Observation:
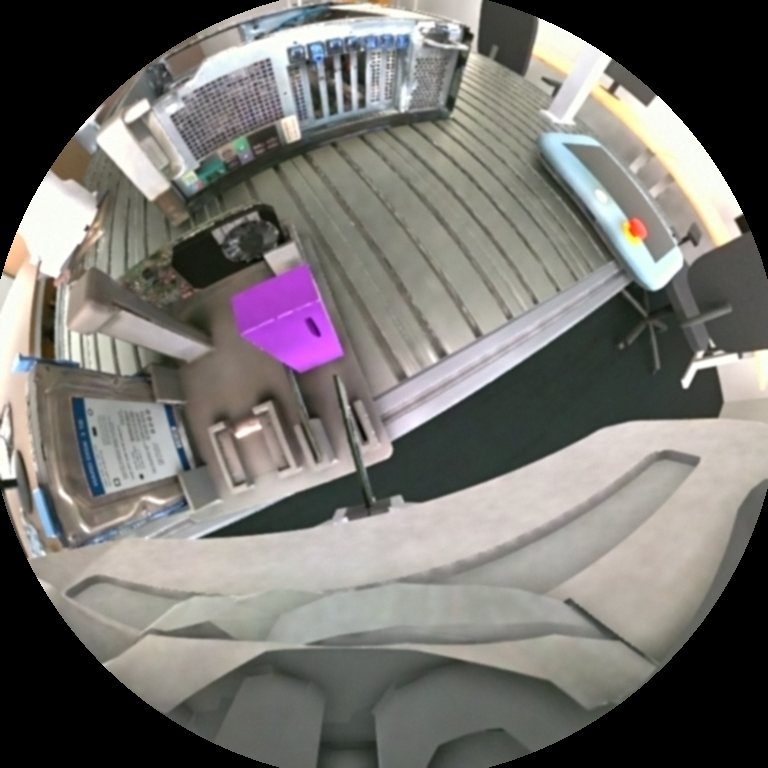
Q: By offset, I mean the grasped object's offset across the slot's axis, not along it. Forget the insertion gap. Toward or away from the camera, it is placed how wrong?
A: Too much toward the camera

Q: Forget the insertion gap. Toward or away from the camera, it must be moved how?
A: Away from the camera

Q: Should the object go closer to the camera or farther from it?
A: Farther

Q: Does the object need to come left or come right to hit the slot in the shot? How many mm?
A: Left, 2.9 mm

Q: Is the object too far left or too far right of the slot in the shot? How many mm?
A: Right, 2.9 mm

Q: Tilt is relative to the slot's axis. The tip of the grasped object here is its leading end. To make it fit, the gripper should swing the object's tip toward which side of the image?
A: Left

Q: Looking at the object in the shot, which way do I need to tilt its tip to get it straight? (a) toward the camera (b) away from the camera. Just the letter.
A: a

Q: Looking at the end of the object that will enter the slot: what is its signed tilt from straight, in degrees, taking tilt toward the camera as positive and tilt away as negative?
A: -2°
